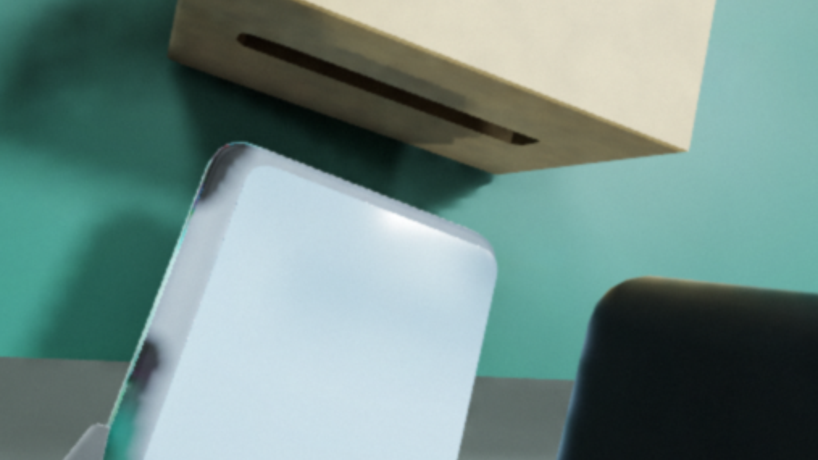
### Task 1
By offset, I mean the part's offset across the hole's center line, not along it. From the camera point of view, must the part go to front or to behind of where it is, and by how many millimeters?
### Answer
To front, 4 mm
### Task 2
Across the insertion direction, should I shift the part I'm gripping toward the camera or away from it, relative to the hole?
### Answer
I should shift it toward the camera.
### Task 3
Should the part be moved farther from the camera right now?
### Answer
No
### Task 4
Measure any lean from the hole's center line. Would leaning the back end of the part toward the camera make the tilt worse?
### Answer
Yes
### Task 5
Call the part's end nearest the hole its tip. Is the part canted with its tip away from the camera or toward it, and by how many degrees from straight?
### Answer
Tip away from the camera, 8°
